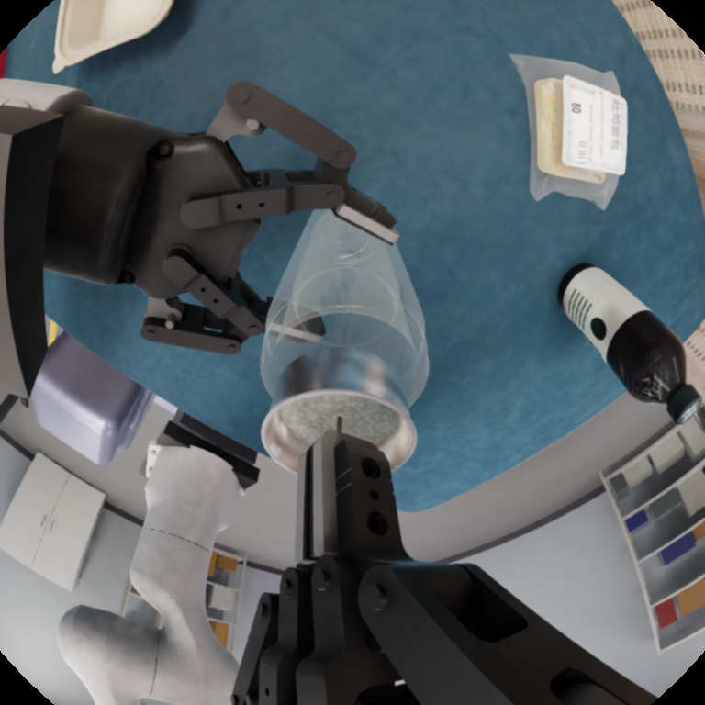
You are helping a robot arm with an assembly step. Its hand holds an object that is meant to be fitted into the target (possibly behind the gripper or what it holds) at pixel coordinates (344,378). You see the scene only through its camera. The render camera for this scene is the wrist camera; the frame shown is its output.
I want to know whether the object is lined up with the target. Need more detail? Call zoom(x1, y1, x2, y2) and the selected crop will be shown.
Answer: zoom(190, 220, 470, 500)
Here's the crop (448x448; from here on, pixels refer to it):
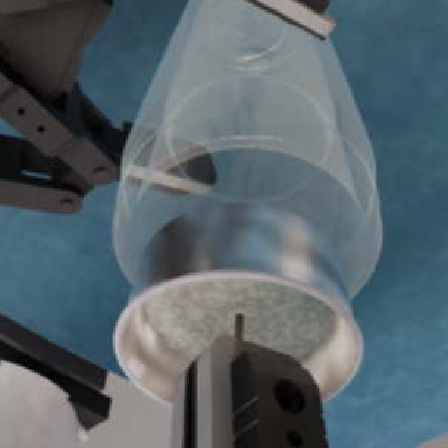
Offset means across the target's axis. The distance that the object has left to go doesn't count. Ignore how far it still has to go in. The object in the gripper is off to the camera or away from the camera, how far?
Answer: Away from the camera, 7.9 mm.
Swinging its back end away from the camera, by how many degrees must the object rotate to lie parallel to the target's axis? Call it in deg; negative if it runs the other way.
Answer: 0
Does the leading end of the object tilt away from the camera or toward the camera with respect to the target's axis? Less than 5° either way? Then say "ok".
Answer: ok
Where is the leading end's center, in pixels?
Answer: [241, 284]
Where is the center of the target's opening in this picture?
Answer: [247, 252]
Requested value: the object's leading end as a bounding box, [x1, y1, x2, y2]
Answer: [140, 202, 343, 346]
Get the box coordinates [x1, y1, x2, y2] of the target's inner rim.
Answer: [128, 151, 366, 328]
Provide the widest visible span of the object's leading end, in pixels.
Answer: 204
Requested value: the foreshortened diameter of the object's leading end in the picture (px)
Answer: 144
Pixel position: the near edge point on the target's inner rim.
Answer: [251, 148]
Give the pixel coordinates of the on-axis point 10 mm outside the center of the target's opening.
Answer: [246, 285]
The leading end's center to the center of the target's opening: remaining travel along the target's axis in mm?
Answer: 2.5 mm
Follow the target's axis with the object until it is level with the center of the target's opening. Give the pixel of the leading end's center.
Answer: [241, 277]
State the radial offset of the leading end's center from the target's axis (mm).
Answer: 8.0
